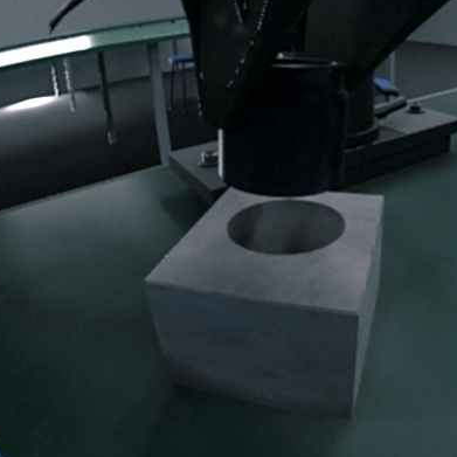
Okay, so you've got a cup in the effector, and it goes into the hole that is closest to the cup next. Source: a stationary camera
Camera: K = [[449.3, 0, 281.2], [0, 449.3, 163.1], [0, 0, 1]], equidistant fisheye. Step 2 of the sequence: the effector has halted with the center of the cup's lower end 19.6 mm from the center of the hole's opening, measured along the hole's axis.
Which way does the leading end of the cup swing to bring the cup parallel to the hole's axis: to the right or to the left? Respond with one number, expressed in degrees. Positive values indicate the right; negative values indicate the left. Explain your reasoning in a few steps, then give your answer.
Leading end at (280, 177)
30 mm back along its center line: (283, 81)
If it were straight, that would be at (275, 82)
The difference has a component of 8.0 px to the right
At about 3.41 px/mm, that's 8.0 / 3.41 = 2.3 mm
Its rear end leans asin(2.3 / 30) = 4° that way, so its leading end points to the left
Final answer: +4

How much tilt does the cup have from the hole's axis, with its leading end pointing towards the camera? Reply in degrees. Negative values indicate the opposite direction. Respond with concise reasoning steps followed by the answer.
Leading end at (280, 177)
30 mm back along its center line: (283, 81)
If it were straight, that would be at (275, 82)
The difference has a component of 1.1 px further from the camera
At about 0.63 px/mm, that's 1.1 / 0.63 = 1.7 mm
Its rear end leans asin(1.7 / 30) = 3° that way, so its leading end points nearer to the camera
Final answer: +3

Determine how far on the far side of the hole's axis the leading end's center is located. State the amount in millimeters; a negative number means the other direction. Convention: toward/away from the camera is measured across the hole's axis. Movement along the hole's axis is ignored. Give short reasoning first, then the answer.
Leading end at (280, 177), hole at (285, 224)
Gap along the axis ≈ 19.6 mm
Pushed straight in, it lands at (284, 231)
Its miss has a component of 7.5 px nearer to the camera
Scale that way ≈ 1.45 px/mm
Offset = 7.5 / 1.45 = 5.2 mm
Final answer: -5.2

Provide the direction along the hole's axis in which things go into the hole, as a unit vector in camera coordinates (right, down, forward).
[0.05, 0.93, 0.36]

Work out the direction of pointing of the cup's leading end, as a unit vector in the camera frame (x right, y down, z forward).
[-0.02, 0.95, 0.30]

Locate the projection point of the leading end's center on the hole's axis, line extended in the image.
(282, 170)
